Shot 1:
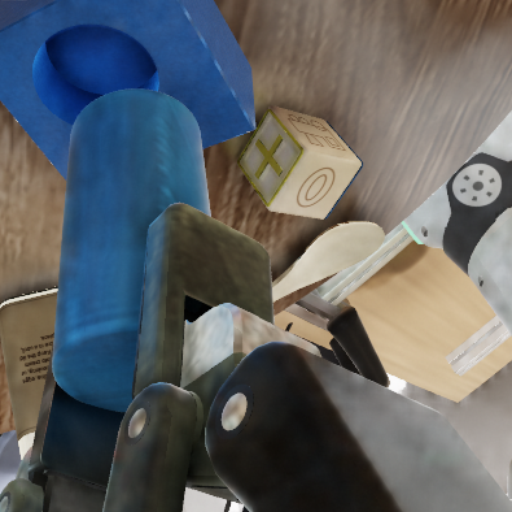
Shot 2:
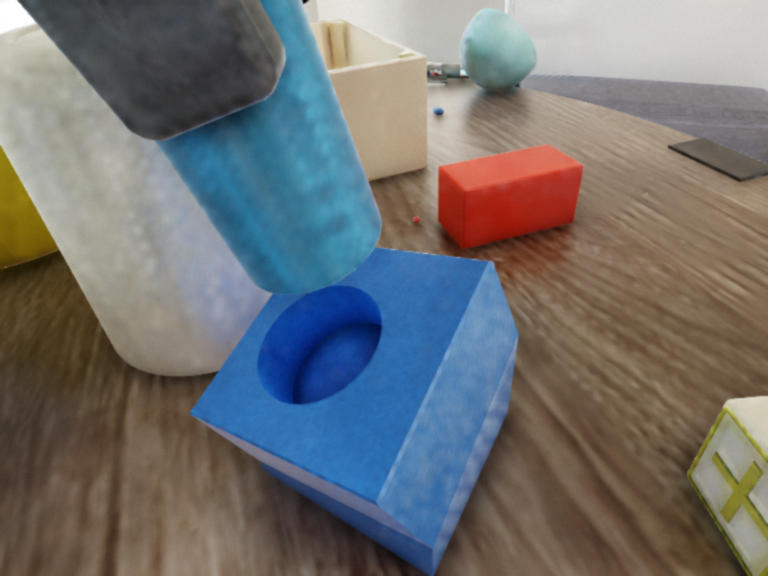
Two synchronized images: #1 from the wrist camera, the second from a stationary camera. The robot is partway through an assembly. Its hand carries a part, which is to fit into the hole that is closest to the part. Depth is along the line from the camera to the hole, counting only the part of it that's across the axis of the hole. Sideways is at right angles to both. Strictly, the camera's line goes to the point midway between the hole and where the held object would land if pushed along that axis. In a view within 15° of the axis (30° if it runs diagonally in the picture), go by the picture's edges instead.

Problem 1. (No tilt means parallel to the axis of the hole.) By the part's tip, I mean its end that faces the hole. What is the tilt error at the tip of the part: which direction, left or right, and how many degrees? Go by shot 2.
Left, 6°
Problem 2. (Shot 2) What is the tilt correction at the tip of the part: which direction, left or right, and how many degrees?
Right, 6°
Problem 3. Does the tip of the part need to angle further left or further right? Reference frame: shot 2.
Further right
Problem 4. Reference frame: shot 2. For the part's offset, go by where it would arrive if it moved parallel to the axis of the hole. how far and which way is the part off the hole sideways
12.6 mm right
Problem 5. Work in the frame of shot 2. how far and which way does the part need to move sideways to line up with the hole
12.6 mm left
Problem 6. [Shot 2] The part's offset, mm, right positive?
12.6 mm
